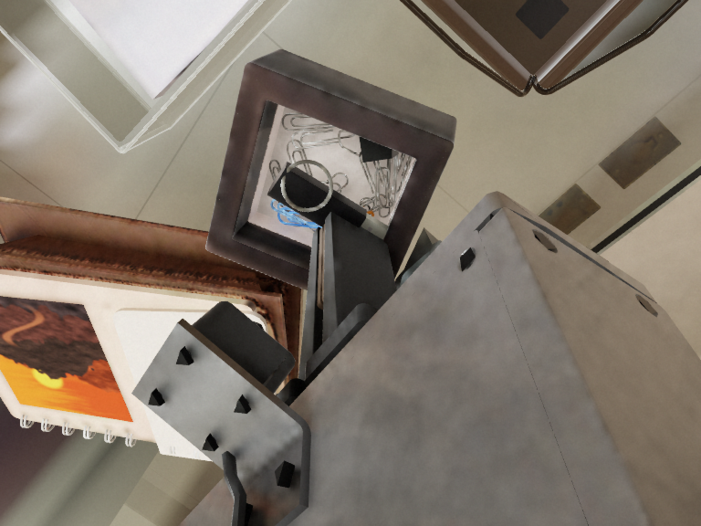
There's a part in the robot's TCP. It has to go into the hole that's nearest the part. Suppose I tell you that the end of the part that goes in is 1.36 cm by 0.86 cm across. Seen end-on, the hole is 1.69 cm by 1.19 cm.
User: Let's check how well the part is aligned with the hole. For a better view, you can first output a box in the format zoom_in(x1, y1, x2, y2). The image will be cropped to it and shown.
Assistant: zoom_in(270, 120, 480, 330)
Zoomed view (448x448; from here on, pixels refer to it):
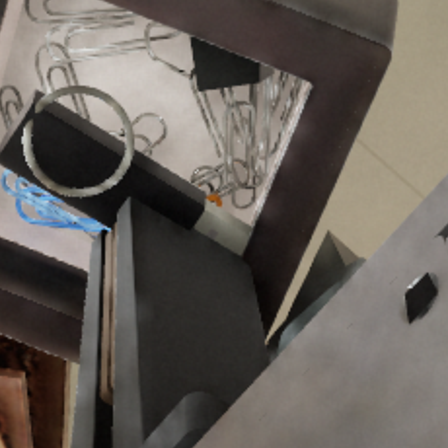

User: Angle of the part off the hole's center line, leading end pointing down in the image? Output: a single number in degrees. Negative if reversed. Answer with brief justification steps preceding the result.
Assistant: Leading end at (235, 255)
30 mm back along its center line: (97, 174)
If it were straight, that would be at (112, 148)
The difference has a component of 28.7 px down in the image
At about 5.59 px/mm, that's 28.7 / 5.59 = 5.1 mm
Its rear end leans asin(5.1 / 30) = 10° that way, so its leading end points up in the image
=> -10

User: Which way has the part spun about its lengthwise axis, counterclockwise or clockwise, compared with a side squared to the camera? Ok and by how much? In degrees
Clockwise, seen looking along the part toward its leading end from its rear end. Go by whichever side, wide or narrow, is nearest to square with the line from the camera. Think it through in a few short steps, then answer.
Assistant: Across its leading end, its midline runs from (216, 277) to (254, 233)
Square to the camera, that would run from (218, 283) to (251, 227)
So it's rolled about 28° clockwise
=> Clockwise, 28°

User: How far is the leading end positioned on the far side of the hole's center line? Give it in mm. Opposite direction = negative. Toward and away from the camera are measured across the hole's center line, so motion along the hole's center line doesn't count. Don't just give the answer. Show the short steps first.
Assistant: Leading end at (235, 255), hole at (309, 318)
Gap along the axis ≈ 17.4 mm
Pushed straight in, it lands at (303, 315)
Its miss has a component of 6.3 px farther from the camera
Scale that way ≈ 1.44 px/mm
Offset = 6.3 / 1.44 = 4.4 mm
=> 4.4

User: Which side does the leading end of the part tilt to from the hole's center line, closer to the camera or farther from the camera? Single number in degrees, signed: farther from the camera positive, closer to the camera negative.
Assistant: 8

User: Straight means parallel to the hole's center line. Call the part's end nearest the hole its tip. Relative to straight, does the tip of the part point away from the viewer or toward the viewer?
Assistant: away

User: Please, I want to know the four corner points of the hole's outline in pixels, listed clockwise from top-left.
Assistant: (282, 329), (344, 275), (339, 305), (274, 361)

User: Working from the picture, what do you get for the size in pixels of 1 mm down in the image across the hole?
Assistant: 5.4

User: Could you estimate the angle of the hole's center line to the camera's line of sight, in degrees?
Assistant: 74°

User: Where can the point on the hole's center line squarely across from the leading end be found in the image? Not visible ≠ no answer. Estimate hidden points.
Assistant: (239, 257)
